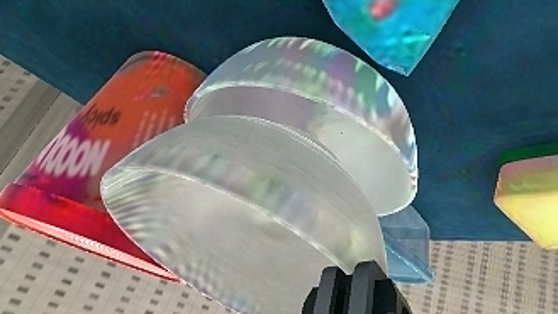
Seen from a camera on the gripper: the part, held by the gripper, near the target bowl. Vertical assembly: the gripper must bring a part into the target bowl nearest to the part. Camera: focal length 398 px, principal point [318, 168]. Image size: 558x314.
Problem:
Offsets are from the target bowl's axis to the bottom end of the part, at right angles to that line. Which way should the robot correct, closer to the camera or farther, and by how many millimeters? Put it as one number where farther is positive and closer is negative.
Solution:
+11 mm
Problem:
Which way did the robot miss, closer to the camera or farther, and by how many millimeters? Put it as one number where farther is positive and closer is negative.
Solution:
-11 mm
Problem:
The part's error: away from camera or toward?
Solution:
Toward the camera.
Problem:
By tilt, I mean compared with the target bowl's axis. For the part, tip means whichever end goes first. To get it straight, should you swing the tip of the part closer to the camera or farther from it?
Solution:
closer
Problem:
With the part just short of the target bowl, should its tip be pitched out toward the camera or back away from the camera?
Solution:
Out toward the camera
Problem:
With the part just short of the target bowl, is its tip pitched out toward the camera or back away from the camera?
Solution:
Back away from the camera
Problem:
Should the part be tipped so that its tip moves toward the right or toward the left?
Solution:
Its tip should move toward the left.
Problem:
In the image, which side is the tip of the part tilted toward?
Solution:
Right
